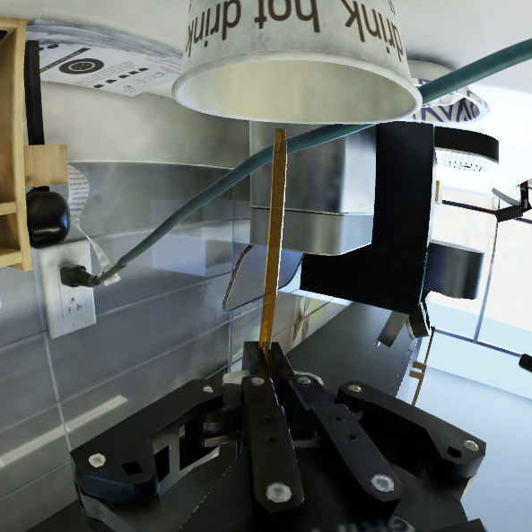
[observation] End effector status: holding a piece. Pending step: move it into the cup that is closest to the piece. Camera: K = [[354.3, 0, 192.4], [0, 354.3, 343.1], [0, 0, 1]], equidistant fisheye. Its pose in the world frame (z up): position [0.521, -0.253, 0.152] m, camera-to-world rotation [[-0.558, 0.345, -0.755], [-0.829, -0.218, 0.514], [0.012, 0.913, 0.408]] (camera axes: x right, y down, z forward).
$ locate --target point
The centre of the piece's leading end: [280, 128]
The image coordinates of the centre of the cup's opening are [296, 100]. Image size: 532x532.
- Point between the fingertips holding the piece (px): [258, 361]
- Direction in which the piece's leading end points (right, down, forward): [0.02, -0.91, -0.41]
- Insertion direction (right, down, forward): [-0.01, -0.91, -0.41]
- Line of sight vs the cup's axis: 74 degrees
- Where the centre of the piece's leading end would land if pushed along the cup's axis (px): [280, 107]
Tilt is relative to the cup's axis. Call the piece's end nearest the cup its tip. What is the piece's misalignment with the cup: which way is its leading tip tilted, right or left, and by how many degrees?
Right, 2 degrees
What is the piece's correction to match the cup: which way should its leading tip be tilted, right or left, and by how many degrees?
Left, 2 degrees
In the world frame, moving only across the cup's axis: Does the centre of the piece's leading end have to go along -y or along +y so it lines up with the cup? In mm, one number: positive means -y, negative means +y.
10
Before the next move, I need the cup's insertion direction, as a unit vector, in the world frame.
[0.00, 0.00, -1.00]
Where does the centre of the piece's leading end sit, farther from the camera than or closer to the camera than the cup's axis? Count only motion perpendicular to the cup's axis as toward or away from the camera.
Farther
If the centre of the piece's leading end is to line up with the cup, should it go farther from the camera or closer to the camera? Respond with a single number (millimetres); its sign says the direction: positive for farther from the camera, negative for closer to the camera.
-12
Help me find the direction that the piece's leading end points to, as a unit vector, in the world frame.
[-0.01, -0.03, -1.00]
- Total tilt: 2 degrees
